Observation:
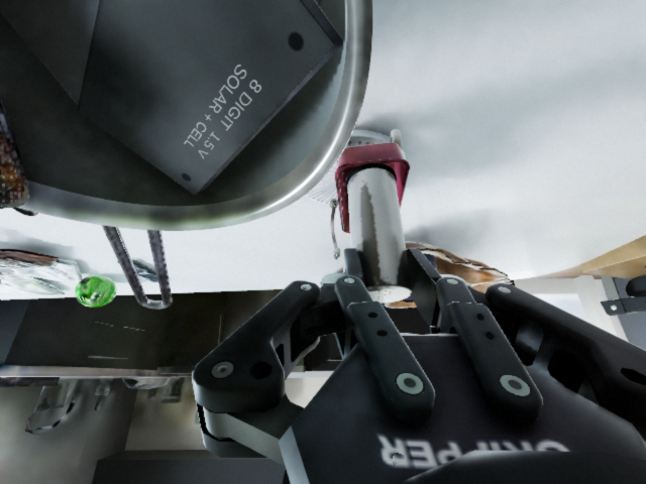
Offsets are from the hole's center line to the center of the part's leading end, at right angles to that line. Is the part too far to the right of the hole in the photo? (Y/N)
Y
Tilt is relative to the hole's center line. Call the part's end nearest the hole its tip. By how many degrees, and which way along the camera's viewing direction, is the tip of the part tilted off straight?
4° away from the camera
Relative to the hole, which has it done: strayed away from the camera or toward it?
toward
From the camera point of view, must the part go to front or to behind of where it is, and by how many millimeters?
To behind, 35.0 mm
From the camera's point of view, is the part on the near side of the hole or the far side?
The near side.
